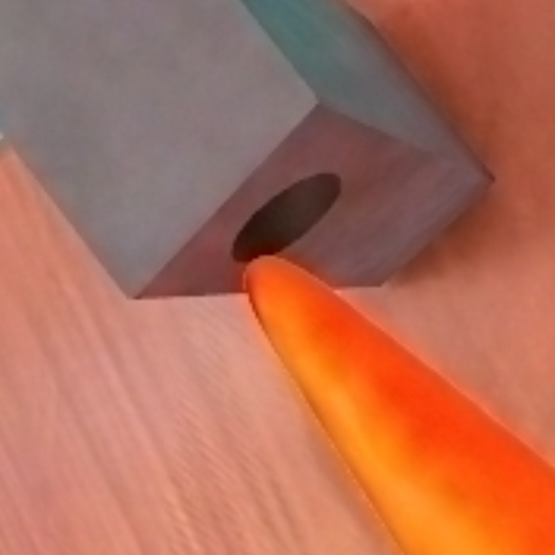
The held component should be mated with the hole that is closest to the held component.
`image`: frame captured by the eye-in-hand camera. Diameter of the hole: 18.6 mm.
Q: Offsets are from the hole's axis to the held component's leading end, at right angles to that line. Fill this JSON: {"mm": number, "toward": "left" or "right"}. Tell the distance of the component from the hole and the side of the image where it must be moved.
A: {"mm": 7.5, "toward": "right"}

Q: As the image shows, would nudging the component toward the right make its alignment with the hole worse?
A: No

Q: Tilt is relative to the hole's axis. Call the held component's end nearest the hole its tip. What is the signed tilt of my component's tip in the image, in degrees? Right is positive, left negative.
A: -3.9°

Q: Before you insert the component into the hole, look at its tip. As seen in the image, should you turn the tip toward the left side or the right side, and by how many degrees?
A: The right side, 3.9 degrees
